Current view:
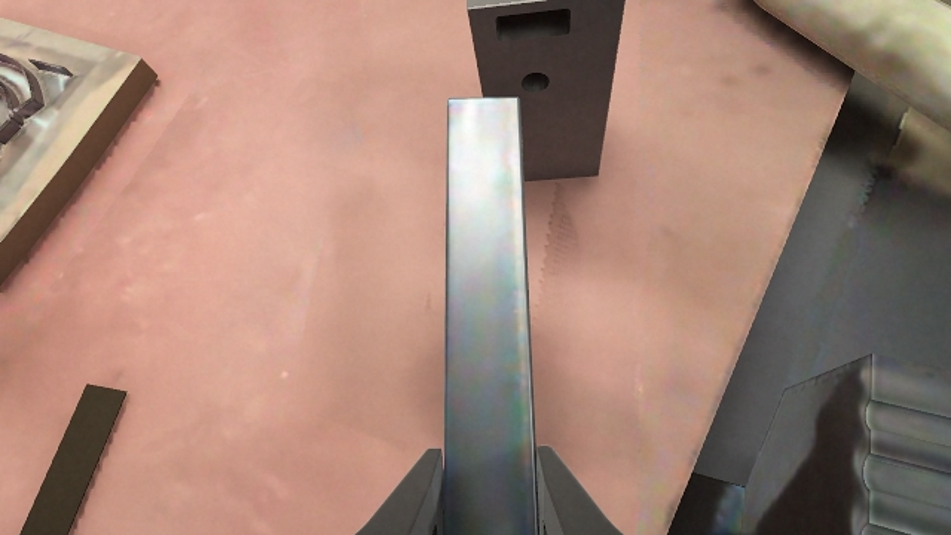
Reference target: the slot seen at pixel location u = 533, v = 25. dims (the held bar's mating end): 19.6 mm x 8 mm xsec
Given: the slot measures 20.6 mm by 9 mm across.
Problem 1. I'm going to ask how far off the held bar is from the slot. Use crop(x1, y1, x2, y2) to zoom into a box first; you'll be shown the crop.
crop(240, 0, 680, 440)
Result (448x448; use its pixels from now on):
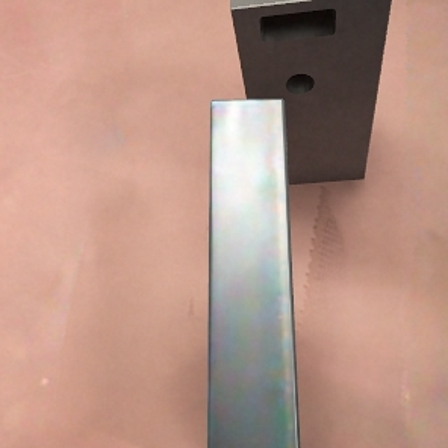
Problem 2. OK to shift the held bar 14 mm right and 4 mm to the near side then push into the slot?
Not yet. Swing the held bar's back end 4° to the near side, pivoting on its leading end. Turn it 7° counterclockwise, as seen from its back end. Then make that move, and slide it straight in.
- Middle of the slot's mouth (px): [297, 26]
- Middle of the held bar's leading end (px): [247, 106]
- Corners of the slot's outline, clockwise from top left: [258, 17], [336, 8], [335, 34], [262, 42]
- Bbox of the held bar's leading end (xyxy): [209, 96, 285, 116]
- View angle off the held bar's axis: 54°
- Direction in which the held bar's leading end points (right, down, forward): [-0.01, -0.95, 0.32]
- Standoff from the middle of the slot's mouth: 23 mm
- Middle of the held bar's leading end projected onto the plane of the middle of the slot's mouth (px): [246, 40]
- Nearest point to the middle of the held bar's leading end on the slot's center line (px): [302, 93]
